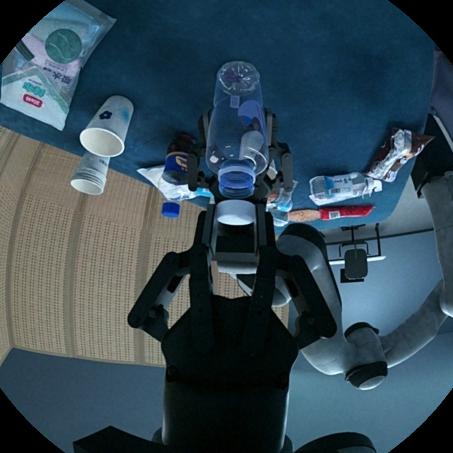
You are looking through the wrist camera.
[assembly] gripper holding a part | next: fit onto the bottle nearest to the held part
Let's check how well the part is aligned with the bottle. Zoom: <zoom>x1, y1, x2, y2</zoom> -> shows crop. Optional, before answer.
<zoom>180, 140, 280, 240</zoom>
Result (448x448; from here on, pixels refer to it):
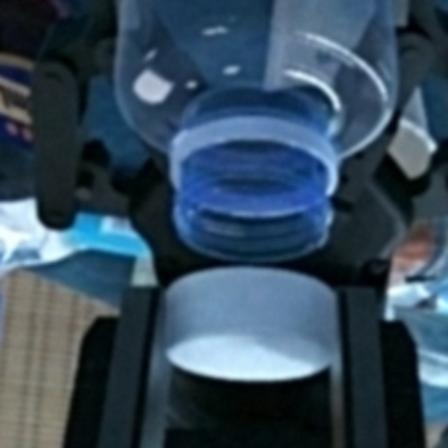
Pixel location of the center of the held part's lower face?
x=251, y=298
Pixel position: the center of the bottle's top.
x=252, y=233
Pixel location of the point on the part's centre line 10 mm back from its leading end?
x=249, y=349
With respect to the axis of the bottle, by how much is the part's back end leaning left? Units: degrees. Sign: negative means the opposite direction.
+0.1
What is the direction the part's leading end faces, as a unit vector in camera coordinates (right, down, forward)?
[0.05, -0.97, 0.24]
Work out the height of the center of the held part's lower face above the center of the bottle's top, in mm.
10.6 mm
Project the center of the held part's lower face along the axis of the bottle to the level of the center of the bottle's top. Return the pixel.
x=253, y=246
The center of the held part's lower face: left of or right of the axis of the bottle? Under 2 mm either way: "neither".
neither
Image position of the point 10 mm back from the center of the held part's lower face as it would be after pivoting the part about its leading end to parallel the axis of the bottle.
x=249, y=349
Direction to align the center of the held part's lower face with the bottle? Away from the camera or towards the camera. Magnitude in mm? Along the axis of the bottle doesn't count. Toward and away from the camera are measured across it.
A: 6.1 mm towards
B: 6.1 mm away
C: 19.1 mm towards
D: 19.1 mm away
A
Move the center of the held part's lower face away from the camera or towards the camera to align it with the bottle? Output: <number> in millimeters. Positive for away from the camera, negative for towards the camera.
-6.1
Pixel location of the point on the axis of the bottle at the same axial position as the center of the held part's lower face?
x=250, y=286
